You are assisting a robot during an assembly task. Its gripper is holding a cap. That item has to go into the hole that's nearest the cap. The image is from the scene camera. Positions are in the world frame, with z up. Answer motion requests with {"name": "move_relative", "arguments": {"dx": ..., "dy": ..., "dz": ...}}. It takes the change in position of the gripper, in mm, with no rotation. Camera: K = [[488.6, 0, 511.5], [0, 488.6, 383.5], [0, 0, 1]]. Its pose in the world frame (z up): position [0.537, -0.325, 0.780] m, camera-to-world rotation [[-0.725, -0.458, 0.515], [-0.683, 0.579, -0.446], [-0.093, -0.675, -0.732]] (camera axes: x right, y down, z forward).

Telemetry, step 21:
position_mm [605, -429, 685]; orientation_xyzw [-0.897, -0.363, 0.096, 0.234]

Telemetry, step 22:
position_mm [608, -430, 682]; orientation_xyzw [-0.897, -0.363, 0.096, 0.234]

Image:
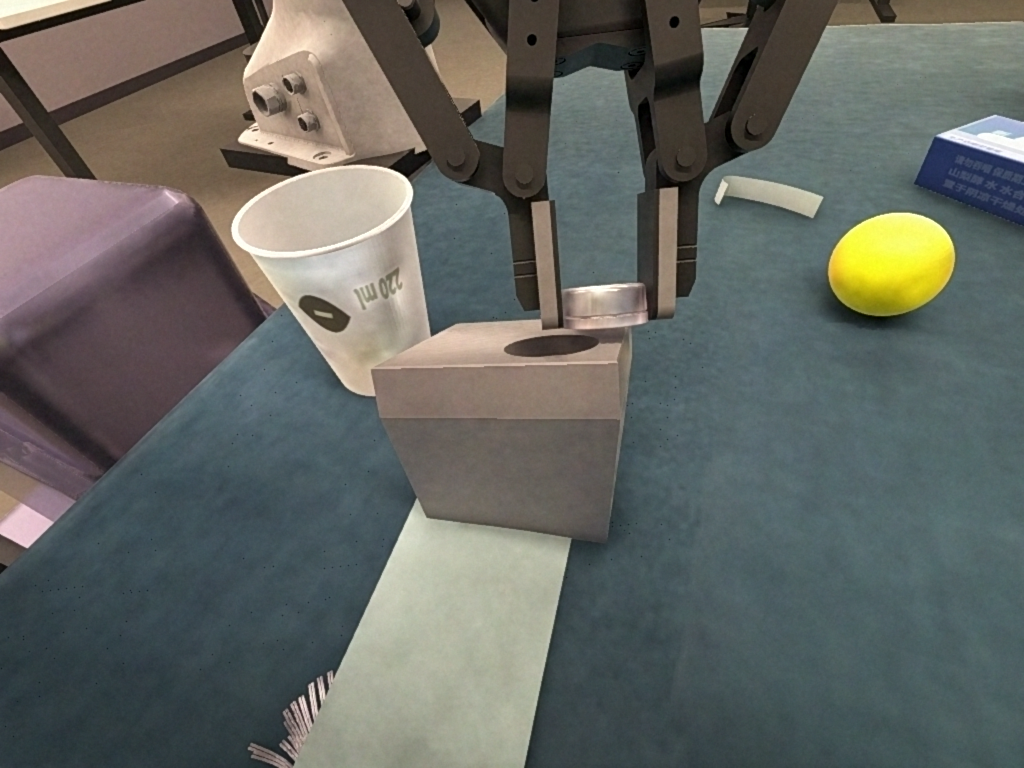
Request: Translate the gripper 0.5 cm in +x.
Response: {"name": "move_relative", "arguments": {"dx": 5, "dy": 0, "dz": 0}}
